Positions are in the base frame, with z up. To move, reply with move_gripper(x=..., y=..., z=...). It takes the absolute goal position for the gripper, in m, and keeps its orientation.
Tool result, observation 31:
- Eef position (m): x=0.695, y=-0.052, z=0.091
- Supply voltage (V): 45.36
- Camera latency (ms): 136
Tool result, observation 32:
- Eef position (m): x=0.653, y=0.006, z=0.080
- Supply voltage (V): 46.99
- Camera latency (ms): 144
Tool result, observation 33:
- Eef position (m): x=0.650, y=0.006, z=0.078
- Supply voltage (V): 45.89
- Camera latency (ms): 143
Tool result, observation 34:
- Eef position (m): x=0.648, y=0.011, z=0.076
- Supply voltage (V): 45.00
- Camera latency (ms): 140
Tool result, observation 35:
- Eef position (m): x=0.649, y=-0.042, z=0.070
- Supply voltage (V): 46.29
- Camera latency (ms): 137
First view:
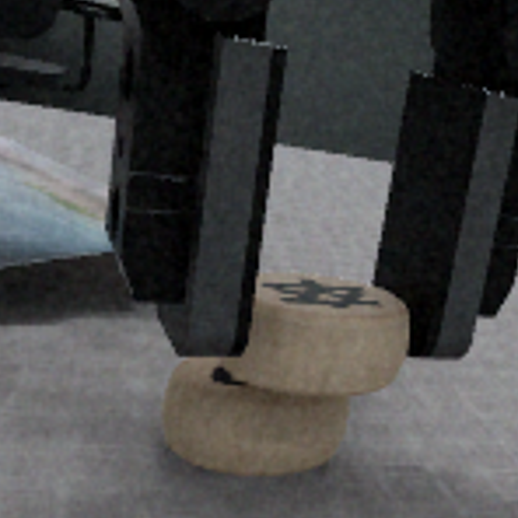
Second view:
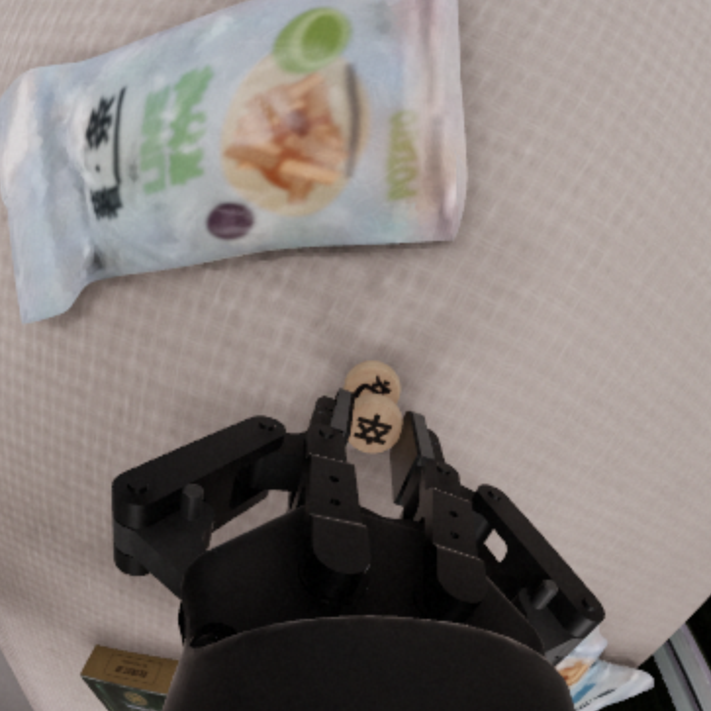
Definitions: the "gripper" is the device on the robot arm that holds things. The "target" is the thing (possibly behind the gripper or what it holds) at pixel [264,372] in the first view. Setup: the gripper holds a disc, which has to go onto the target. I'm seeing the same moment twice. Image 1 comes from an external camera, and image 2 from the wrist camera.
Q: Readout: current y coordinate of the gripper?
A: -0.042 m
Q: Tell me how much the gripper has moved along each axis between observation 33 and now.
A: x=-0.001, y=-0.048, z=-0.008
